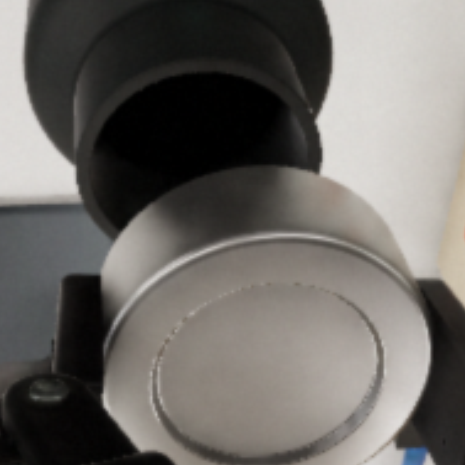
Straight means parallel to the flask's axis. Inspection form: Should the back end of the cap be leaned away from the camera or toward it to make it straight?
The back end should be leaned 7° away from the camera.
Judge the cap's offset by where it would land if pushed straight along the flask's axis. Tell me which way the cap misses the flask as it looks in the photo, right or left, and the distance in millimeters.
Right, 5 millimeters
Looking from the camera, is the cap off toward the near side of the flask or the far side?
Far side
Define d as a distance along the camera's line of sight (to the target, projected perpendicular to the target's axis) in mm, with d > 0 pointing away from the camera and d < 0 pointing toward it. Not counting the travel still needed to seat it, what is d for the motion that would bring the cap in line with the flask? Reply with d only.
-12
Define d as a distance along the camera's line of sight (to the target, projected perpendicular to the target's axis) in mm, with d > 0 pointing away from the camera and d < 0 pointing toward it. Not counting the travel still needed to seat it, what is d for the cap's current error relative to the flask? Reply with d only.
12
